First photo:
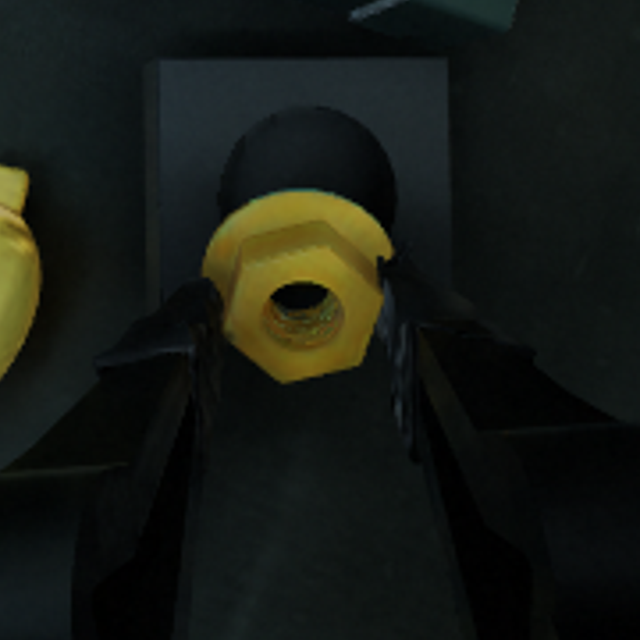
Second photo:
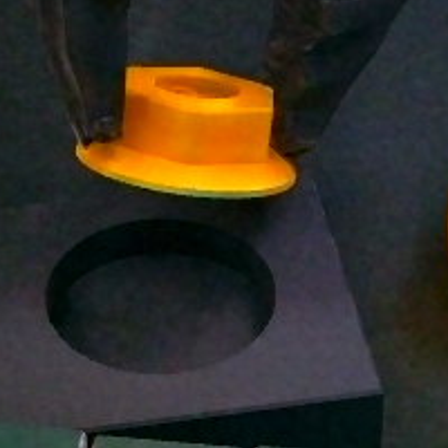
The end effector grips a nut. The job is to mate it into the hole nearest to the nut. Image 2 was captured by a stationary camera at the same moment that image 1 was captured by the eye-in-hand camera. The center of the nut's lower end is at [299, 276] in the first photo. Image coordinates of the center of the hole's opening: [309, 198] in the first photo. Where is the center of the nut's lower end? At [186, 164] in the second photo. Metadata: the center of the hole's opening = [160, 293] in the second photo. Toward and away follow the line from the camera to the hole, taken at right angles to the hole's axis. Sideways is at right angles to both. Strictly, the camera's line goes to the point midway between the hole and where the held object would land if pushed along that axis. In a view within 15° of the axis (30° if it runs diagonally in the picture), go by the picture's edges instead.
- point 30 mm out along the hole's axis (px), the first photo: [360, 212]
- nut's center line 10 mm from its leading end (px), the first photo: [302, 309]
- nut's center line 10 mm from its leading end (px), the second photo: [194, 102]
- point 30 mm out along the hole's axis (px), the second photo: [156, 144]
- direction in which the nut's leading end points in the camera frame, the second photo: [-0.13, 0.94, 0.30]
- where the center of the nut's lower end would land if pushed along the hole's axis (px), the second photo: [187, 237]
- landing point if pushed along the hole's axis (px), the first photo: [278, 264]
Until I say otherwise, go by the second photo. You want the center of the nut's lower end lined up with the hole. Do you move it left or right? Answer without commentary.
left
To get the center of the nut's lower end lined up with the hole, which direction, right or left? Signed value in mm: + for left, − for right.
4.4
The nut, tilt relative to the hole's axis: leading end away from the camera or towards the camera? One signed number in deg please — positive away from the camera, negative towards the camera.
-24
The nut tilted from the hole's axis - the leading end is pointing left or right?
left
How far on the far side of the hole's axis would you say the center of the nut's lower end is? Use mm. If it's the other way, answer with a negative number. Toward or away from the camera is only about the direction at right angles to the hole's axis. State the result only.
13.3
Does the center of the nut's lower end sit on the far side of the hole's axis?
yes
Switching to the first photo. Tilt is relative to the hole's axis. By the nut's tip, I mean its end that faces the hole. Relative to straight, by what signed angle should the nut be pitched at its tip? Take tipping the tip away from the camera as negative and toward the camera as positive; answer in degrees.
+2°
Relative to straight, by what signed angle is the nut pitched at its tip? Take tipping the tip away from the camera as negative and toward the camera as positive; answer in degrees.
-2°
